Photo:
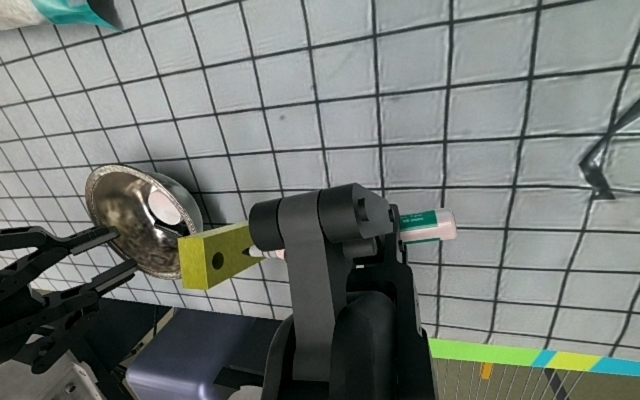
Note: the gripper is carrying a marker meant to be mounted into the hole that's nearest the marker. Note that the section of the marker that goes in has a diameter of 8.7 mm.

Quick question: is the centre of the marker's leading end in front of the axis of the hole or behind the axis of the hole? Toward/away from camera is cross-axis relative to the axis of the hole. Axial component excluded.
In front
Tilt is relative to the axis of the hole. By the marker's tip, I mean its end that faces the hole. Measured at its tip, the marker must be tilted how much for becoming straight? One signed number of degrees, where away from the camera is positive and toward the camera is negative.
-2°
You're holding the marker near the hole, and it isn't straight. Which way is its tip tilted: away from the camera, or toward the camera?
away
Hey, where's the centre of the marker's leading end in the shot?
[242, 252]
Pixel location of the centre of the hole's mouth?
[218, 260]
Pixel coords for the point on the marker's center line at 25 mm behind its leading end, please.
[274, 248]
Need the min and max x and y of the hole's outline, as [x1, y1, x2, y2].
[212, 252, 223, 269]
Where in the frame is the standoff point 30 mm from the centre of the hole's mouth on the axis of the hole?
[253, 261]
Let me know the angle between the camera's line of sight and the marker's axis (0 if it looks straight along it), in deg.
54
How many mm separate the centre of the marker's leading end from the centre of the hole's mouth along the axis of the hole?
24.4 mm
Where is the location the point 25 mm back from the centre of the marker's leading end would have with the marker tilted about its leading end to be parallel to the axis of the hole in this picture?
[274, 253]
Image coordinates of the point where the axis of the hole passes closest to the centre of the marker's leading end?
[246, 261]
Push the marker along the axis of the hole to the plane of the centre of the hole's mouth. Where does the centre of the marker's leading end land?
[213, 252]
